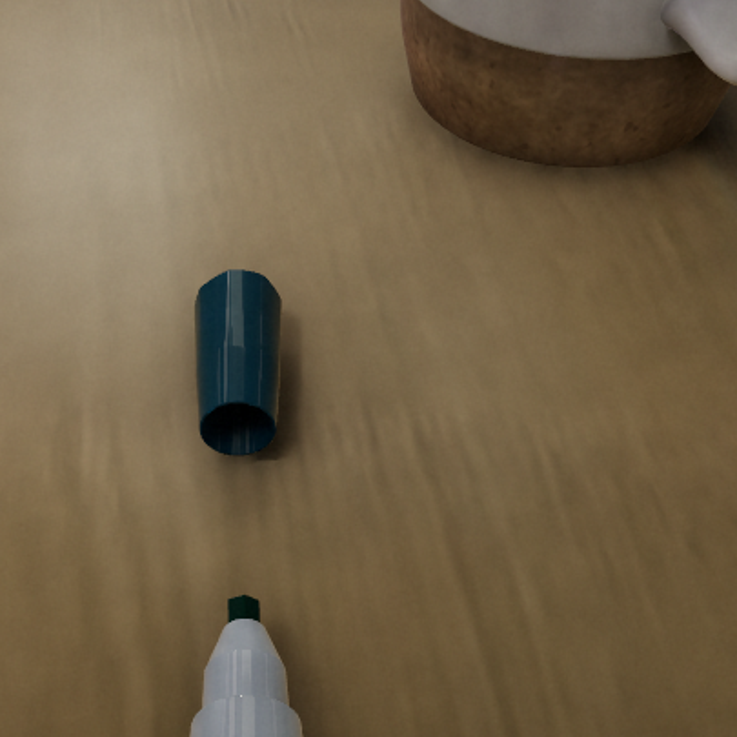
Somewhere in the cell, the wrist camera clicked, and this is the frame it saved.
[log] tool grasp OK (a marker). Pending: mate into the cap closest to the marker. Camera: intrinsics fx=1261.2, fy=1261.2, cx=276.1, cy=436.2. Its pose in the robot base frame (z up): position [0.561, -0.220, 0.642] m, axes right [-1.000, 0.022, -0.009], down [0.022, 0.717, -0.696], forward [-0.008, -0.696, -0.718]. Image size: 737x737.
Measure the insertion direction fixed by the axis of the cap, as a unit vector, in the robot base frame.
[0.00, -1.00, -0.01]
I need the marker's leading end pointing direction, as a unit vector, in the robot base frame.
[0.01, -1.00, -0.05]
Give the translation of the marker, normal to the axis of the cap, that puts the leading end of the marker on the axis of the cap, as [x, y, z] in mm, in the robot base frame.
[0.5, 0.0, -3.1]
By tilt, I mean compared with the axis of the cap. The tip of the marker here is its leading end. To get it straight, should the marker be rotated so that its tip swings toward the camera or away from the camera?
Toward the camera
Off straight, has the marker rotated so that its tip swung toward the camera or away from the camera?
Away from the camera
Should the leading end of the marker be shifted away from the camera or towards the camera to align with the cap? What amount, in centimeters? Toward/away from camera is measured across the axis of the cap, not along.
0.3 cm away
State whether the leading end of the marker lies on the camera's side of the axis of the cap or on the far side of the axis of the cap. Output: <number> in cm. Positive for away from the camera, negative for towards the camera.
-0.3
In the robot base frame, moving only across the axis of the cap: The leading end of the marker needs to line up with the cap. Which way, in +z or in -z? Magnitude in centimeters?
0.3 cm -z
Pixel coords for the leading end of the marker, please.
[240, 596]
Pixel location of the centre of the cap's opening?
[237, 429]
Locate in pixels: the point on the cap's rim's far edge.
[237, 454]
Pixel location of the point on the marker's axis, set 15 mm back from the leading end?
[241, 675]
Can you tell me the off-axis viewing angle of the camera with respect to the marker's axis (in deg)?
50
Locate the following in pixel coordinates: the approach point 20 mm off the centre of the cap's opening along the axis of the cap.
[237, 513]
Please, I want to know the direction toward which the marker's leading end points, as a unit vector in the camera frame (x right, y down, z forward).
[-0.03, -0.68, 0.73]
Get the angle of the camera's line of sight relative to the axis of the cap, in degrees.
45
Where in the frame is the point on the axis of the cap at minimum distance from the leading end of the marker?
[237, 608]
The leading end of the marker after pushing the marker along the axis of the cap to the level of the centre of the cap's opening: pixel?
[240, 417]
